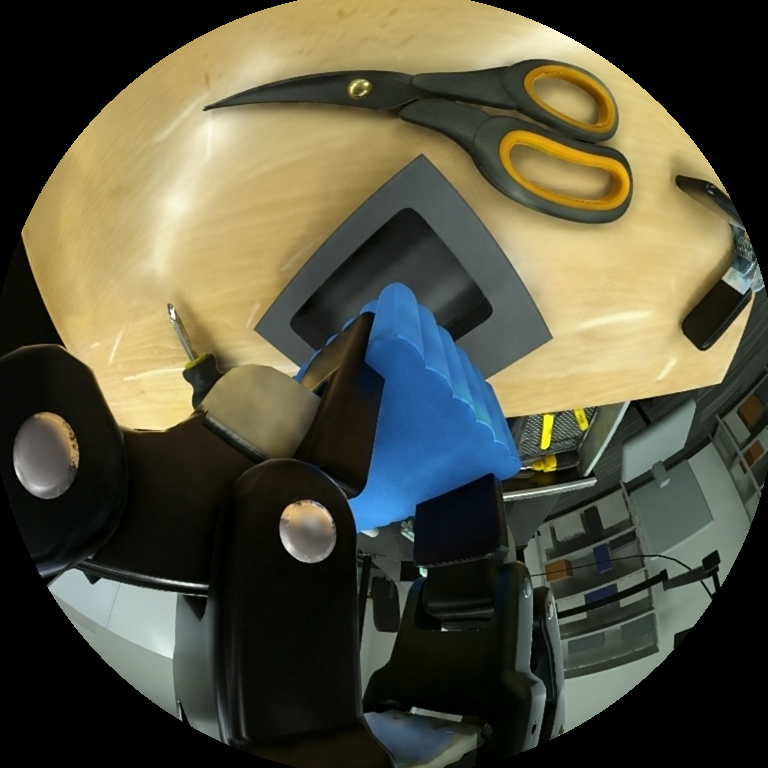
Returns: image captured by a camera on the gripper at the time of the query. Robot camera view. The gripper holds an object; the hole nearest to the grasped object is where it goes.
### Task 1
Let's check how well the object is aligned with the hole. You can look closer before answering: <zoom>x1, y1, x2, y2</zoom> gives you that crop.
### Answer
<zoom>230, 100, 660, 530</zoom>
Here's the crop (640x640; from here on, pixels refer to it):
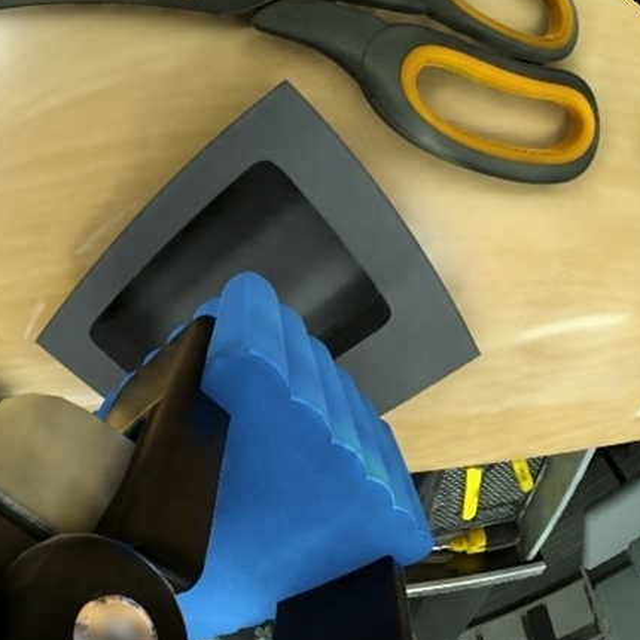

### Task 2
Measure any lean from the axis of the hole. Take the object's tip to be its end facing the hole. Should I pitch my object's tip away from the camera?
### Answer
No.

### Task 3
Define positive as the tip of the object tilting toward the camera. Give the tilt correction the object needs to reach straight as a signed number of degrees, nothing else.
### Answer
2.5

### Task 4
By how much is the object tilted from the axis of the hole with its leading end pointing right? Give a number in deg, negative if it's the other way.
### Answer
-1.4

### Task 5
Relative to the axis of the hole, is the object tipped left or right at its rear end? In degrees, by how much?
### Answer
right, 1.4 deg

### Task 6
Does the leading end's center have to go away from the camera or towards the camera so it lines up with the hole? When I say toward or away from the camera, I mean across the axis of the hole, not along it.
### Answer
towards

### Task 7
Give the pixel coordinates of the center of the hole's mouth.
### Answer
(231, 323)

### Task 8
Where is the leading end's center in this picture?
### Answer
(211, 448)

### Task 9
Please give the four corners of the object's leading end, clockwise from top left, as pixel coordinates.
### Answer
(49, 455), (249, 261), (399, 435), (191, 551)

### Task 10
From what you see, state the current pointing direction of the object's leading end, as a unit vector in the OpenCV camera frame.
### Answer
[0.06, -0.61, 0.79]

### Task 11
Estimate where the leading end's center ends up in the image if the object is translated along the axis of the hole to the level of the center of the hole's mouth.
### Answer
(226, 369)
